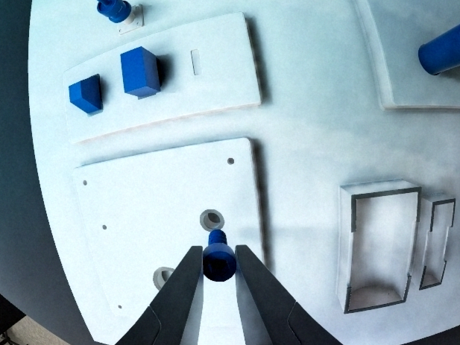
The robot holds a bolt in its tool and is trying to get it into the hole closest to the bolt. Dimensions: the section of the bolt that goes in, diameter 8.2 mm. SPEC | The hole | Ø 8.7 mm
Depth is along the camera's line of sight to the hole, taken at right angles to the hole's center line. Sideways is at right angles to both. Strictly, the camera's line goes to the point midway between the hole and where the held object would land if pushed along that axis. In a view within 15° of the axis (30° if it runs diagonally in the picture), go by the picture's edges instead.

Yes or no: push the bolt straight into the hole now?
No. Tilt the bolt's back end 11° left and 7° away from the camera, pivoting on its leading end. Shift the bolt 6.3 mm left. Then guide it straight in.
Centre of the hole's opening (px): (211, 221)
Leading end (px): (217, 237)
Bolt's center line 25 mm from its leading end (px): (218, 262)
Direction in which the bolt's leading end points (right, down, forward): [0.01, -0.20, 0.98]
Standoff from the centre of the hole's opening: 13.7 mm
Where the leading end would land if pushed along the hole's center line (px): (222, 227)
